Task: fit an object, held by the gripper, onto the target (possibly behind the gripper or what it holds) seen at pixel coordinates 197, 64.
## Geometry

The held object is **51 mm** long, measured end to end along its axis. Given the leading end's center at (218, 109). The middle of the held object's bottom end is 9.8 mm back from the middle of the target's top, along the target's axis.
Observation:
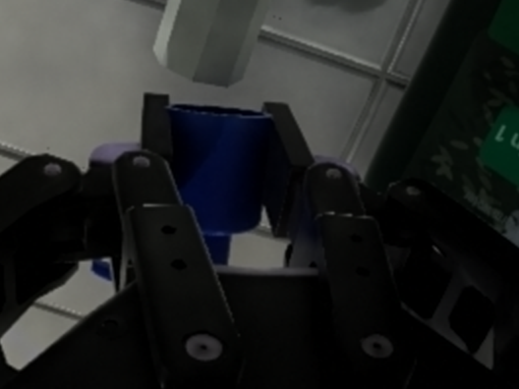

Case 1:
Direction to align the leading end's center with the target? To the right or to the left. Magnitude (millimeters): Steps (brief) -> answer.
Leading end at (218, 109), target at (197, 64)
Gap along the axis ≈ 9.8 mm
Pushed straight on, it lands at (230, 78)
Its miss has a component of 35.4 px to the right
Scale that way ≈ 3.75 px/mm
Offset = 35.4 / 3.75 = 9.4 mm
Final answer: Left, 9.4 mm
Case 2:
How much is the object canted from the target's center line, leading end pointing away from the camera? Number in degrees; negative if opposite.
20
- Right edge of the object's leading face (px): (274, 114)
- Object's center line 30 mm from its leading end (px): (208, 217)
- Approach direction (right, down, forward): [0.26, -0.86, -0.44]
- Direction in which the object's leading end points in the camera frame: [0.07, -0.99, -0.07]
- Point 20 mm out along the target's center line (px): (175, 127)
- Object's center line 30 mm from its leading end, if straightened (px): (184, 197)
